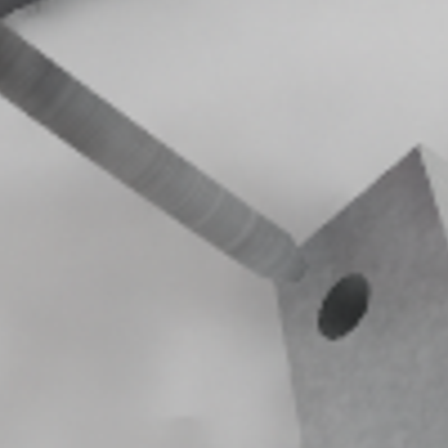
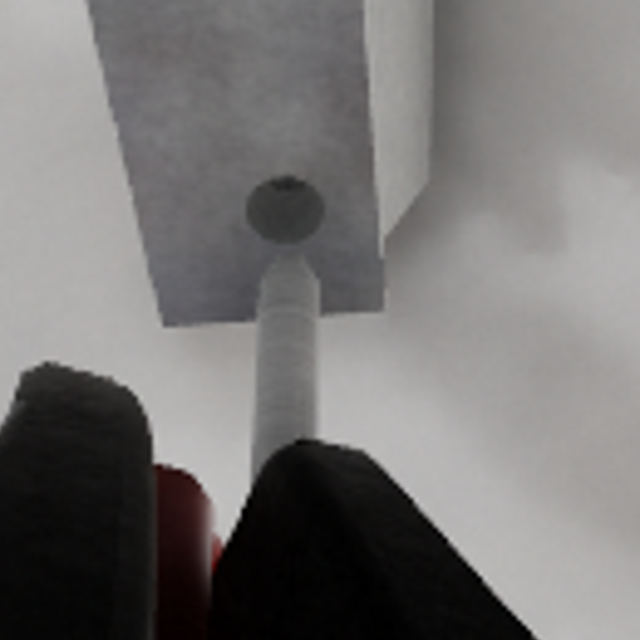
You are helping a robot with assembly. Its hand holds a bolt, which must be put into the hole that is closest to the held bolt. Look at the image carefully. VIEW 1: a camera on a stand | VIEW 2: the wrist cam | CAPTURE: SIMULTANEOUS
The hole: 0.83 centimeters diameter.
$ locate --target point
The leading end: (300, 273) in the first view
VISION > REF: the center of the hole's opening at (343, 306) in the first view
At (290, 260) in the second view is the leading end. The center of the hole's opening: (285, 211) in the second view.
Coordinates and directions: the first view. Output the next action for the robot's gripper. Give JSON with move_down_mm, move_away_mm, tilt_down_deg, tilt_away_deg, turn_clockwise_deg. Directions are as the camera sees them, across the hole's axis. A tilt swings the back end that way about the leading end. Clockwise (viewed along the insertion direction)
{"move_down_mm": 0.7, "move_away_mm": -1.9, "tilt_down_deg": 3, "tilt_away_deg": -4, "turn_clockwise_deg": 0}
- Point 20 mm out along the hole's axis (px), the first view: (210, 227)
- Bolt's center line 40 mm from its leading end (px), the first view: (14, 69)
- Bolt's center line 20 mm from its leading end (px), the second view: (286, 404)
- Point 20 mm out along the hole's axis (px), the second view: (280, 331)
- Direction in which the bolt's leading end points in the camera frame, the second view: [0.02, -0.77, 0.64]
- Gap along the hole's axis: 6 mm
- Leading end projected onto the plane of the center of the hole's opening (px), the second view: (291, 226)
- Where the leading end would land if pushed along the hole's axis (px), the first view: (338, 296)
